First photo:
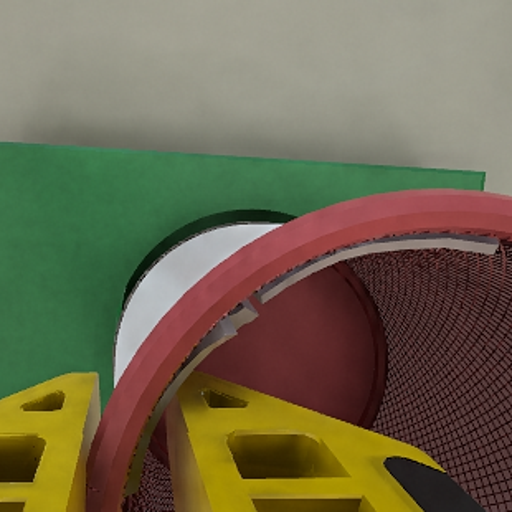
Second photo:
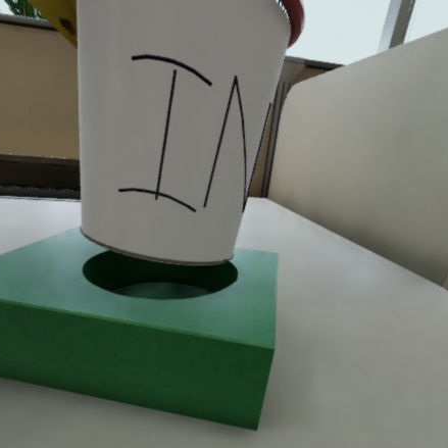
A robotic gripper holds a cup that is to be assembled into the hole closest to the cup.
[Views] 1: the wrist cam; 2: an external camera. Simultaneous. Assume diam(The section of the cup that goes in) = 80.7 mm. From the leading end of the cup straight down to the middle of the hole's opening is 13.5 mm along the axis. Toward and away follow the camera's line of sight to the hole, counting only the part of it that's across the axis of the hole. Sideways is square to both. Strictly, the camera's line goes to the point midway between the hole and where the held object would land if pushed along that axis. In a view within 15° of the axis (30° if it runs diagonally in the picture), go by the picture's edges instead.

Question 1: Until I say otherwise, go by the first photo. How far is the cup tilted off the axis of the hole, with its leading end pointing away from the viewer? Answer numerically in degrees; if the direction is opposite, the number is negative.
1
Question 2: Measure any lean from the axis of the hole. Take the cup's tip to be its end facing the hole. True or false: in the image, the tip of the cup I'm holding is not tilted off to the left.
False
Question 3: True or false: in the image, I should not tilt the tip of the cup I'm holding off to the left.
True
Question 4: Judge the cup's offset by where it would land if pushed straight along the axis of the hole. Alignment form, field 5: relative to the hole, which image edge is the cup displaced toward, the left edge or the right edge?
Left edge
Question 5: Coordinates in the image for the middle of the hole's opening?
(249, 345)
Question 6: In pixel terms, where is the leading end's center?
(250, 359)
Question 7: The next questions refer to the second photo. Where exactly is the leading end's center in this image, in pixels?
(160, 242)
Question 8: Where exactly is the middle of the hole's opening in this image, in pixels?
(163, 266)
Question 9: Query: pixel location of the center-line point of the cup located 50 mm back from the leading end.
(173, 135)
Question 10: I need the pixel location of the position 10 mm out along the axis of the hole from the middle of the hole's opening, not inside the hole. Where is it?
(163, 249)
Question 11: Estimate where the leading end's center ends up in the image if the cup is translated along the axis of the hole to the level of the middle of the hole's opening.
(160, 266)
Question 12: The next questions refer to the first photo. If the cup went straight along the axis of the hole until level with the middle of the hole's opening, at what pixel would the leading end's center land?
(245, 345)
